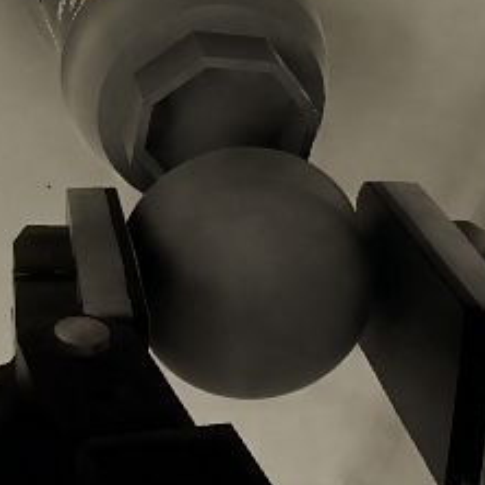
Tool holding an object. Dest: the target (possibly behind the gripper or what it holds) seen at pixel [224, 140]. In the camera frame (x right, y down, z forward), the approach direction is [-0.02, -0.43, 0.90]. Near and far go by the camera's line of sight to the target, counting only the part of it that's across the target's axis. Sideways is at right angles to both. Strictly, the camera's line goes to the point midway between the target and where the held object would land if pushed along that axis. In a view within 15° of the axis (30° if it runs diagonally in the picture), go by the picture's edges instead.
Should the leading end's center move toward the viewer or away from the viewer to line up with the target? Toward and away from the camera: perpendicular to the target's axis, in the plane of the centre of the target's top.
Toward

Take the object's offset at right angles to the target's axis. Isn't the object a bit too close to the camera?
No

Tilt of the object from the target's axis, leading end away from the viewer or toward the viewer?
Away

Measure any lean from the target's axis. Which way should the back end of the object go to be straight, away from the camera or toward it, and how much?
Away from the camera, 7 degrees.
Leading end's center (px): [239, 261]
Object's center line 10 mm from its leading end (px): [255, 298]
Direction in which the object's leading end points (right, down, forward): [0.02, -0.32, 0.95]
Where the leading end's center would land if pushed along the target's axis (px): [222, 217]
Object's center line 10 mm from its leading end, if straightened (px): [258, 307]
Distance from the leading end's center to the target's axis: 12 mm
